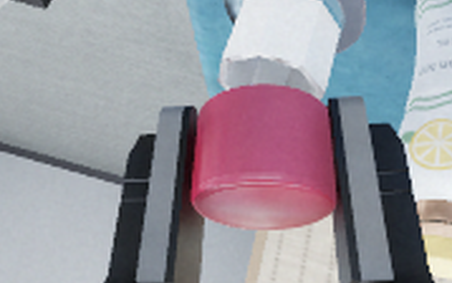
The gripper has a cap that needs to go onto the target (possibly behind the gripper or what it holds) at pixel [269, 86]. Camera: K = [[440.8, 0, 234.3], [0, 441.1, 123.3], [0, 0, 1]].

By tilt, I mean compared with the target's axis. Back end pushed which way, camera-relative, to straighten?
Away from the camera.
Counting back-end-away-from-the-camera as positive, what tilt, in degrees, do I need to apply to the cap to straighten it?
5 degrees
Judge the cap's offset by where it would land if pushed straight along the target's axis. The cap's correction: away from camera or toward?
Toward the camera.
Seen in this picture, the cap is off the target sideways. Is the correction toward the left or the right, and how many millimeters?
Toward the left, 1.2 mm
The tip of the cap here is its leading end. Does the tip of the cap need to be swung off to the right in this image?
Yes.
